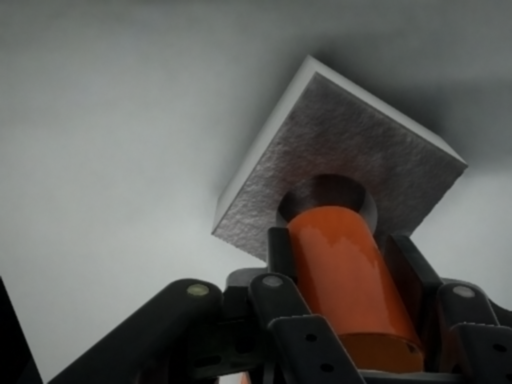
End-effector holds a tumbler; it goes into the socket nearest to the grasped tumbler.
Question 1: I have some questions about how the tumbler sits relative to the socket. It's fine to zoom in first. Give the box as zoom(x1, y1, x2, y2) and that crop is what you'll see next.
zoom(170, 104, 450, 384)
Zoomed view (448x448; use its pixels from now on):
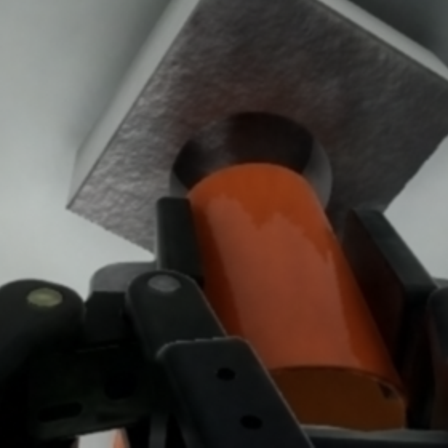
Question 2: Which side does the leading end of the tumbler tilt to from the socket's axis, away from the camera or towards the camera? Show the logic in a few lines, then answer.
Leading end at [247, 211]
30 mm back along its center line: [270, 323]
If it were straight, that would be at [265, 290]
The difference has a component of 37.8 px away from the camera
At about 4.29 px/mm, that's 37.8 / 4.29 = 8.8 mm
Its back end leans asin(8.8 / 30) = 17° that way, so its leading end points towards the camera
Final answer: towards
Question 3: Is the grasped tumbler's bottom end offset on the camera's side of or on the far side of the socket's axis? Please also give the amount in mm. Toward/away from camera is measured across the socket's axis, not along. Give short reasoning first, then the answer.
Leading end at [247, 211], socket at [250, 186]
Gap along the axis ≈ 6.7 mm
Pushed straight in, it lands at [244, 196]
Its miss has a component of 8.6 px away from the camera
Scale that way ≈ 3.84 px/mm
Offset = 8.6 / 3.84 = 2.2 mm
Final answer: 2.2 mm to the far side
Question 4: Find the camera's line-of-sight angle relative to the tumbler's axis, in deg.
48
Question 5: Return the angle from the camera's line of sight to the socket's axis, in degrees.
29
